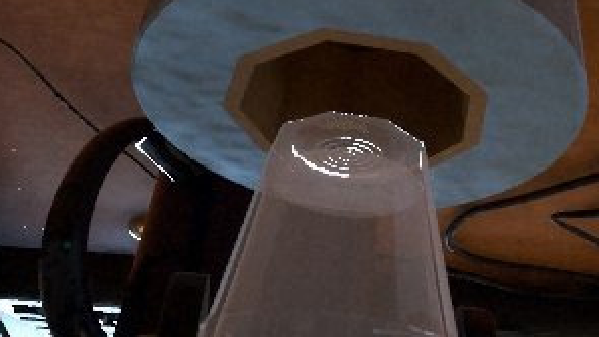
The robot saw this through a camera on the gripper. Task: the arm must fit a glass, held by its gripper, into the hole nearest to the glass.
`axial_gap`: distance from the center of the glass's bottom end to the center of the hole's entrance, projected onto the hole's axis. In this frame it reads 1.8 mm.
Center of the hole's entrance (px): (354, 113)
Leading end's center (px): (348, 150)
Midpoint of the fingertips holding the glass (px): (327, 305)
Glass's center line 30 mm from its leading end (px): (336, 288)
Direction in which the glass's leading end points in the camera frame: [0.09, -0.81, 0.58]
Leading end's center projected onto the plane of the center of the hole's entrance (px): (349, 143)
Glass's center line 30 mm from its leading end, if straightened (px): (335, 286)
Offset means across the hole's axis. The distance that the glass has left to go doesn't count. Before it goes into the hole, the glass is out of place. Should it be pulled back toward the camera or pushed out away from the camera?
Pulled back
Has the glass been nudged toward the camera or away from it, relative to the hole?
Away from it
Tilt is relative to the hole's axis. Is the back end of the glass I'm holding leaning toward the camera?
No.
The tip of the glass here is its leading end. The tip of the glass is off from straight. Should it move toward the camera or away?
away
